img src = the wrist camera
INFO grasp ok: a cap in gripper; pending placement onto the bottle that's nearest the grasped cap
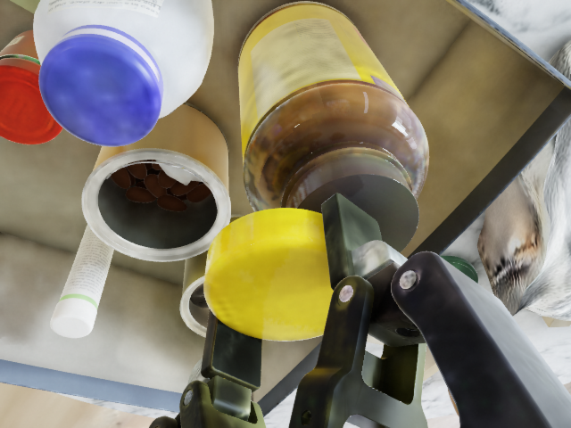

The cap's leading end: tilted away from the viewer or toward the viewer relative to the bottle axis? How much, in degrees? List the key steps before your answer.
If it were straight, the cap would be seen about 46° from end-on
It's seen about 50° from end-on
Its rear end leans 50 - 46 = 4° away from the viewer, so its leading end points toward the viewer
Answer: 4° toward

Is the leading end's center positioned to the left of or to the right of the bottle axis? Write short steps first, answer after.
Leading end at (285, 265), bottle at (355, 229)
Gap along the axis ≈ 10.4 mm
Pushed straight on, it lands at (282, 245)
Its miss has a component of 74.8 px to the left
Scale that way ≈ 2.65 px/mm
Offset = 74.8 / 2.65 = 28.2 mm
Answer: Left

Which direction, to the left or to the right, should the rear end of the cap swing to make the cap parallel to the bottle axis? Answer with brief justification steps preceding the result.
Leading end at (285, 265)
10 mm back along its center line: (285, 287)
If it were straight, that would be at (287, 285)
The difference has a component of 2.9 px to the left
At about 2.88 px/mm, that's 2.9 / 2.88 = 1.0 mm
Its rear end leans asin(1.0 / 10) = 6° that way, so its leading end points to the right
Answer: Right

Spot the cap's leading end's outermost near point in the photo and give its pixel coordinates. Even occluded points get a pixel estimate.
(266, 208)

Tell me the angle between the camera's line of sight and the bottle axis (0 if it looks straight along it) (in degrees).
44

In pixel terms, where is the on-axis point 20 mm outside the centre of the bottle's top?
(368, 267)

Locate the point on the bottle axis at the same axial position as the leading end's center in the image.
(361, 248)
